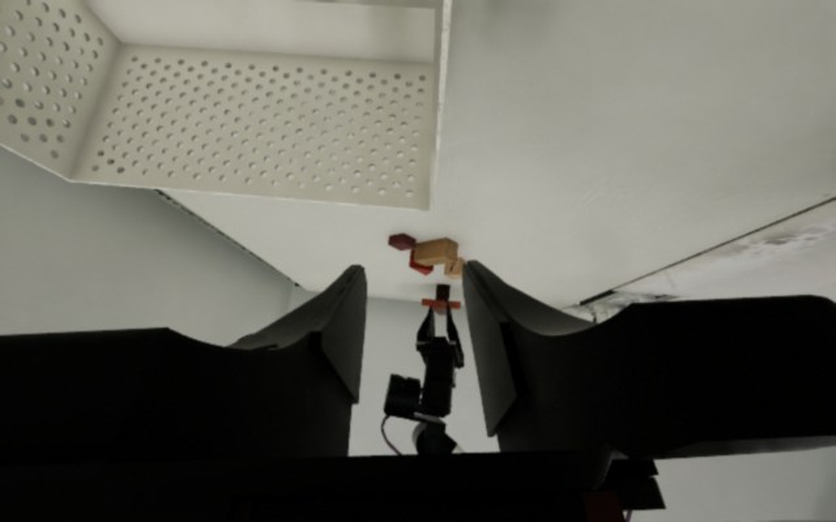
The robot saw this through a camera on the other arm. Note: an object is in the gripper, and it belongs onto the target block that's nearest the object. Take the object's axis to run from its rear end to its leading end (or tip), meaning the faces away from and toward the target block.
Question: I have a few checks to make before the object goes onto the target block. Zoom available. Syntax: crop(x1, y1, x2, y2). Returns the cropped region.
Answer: crop(360, 220, 500, 360)
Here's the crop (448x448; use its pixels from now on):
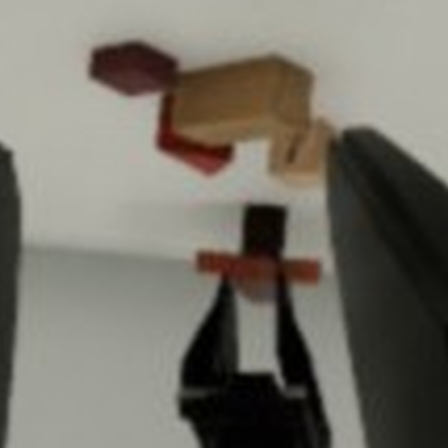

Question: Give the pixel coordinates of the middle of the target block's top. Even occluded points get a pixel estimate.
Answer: [262, 250]

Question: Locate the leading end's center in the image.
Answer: [259, 271]

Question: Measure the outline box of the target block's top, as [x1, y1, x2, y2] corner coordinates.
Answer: [240, 244, 285, 257]

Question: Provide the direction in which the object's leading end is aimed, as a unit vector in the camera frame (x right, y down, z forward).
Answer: [0.01, -0.95, 0.32]

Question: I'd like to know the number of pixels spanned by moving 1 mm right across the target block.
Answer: 1.4

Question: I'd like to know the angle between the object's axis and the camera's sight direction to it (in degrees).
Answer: 78 degrees

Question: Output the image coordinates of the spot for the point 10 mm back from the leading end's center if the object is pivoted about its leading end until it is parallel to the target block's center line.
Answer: [258, 285]

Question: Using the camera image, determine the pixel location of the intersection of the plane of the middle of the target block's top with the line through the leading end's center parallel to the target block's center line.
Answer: [261, 249]

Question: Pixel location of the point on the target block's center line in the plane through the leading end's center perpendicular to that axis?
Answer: [260, 272]

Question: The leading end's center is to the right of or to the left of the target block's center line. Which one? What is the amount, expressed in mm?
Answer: Can't tell exactly from this view: probably between 3.0 mm left and 9.0 mm right. A closer look or another angle would help.

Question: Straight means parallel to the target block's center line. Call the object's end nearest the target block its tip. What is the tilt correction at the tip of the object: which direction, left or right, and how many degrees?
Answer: Right, 5°

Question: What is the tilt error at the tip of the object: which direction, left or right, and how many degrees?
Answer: Left, 5°

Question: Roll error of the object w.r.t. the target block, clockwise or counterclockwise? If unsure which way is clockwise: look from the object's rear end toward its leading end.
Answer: Counterclockwise
